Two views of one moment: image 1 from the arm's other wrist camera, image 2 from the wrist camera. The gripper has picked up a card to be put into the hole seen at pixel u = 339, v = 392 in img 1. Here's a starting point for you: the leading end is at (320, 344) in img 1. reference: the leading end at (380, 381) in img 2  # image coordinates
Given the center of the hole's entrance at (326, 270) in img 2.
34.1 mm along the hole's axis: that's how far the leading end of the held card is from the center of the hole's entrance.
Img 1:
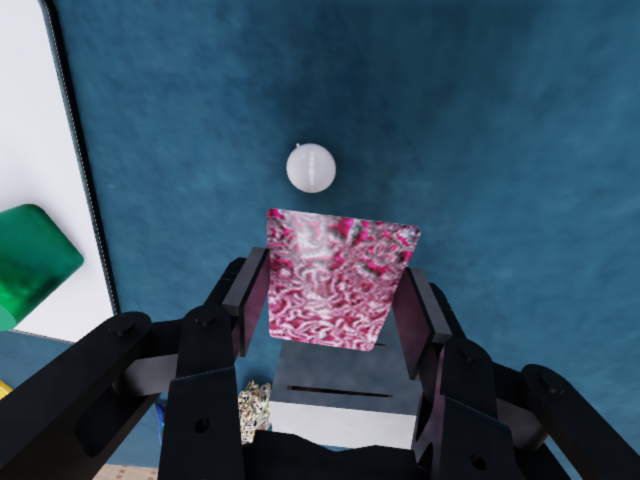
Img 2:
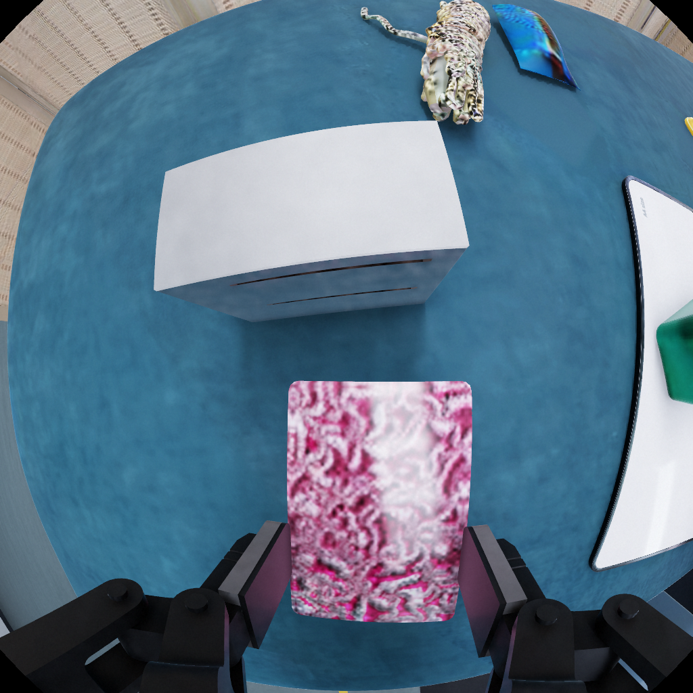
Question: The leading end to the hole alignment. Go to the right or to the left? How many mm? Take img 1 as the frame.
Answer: 13 mm right

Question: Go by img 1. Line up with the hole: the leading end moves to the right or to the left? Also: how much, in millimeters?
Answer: 13 mm right

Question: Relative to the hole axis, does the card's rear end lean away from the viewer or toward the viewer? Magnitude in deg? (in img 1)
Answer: 7 deg toward

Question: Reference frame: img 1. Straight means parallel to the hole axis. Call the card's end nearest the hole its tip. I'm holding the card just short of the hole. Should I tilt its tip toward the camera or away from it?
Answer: Toward the camera.

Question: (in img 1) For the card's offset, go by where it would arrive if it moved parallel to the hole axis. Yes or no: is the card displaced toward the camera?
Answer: No

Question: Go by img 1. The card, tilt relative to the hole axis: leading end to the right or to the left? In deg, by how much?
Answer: 6 deg left
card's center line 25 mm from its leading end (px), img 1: (325, 317)
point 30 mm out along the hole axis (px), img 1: (342, 360)
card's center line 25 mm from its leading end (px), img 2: (379, 464)
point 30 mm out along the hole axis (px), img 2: (335, 372)
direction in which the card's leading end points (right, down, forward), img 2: [0.02, -0.98, 0.17]
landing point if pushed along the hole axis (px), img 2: (369, 271)
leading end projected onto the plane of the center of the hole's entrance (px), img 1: (319, 380)
